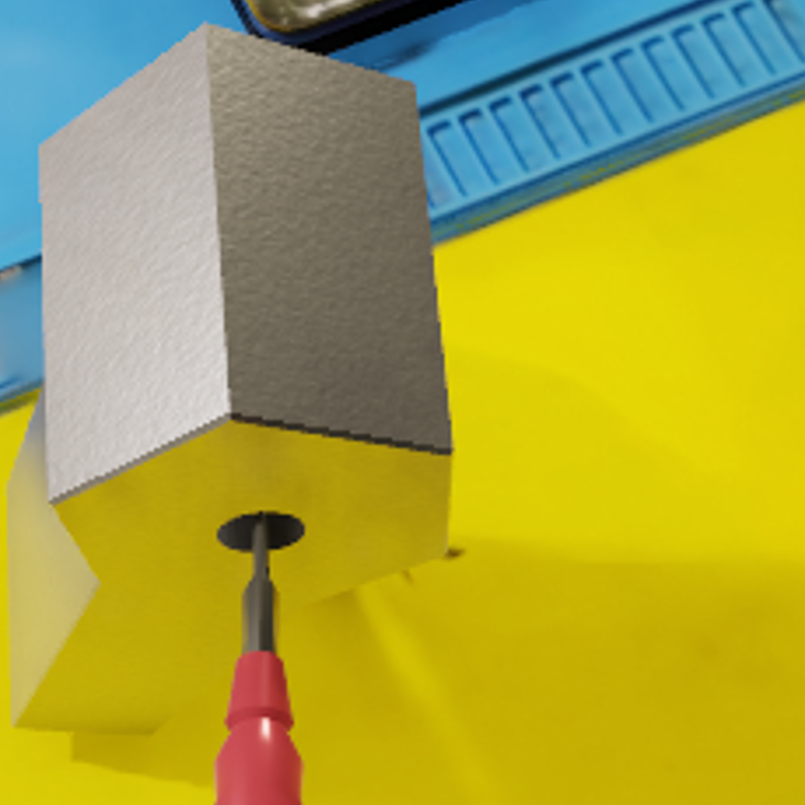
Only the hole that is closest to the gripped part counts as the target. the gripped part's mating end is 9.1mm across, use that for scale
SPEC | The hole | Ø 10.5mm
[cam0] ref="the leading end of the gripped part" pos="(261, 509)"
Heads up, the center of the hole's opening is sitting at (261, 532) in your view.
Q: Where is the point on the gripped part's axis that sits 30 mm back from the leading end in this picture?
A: (258, 749)
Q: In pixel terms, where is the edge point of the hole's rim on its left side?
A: (216, 536)
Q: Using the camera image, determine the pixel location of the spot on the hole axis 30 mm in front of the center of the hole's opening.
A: (277, 778)
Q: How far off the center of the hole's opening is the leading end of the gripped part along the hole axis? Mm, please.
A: 1.5 mm
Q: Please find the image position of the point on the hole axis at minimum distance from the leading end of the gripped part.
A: (261, 544)
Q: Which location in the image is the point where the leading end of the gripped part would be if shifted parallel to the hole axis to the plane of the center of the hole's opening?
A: (260, 496)
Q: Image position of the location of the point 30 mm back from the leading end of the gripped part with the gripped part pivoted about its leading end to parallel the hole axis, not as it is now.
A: (279, 770)
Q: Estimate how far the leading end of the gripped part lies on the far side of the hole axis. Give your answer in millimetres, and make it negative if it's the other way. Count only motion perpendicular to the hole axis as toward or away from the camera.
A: -9.0
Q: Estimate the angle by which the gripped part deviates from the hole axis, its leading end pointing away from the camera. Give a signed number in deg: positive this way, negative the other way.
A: 12
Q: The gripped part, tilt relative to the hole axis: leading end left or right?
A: Right
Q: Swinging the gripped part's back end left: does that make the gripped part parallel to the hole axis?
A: No
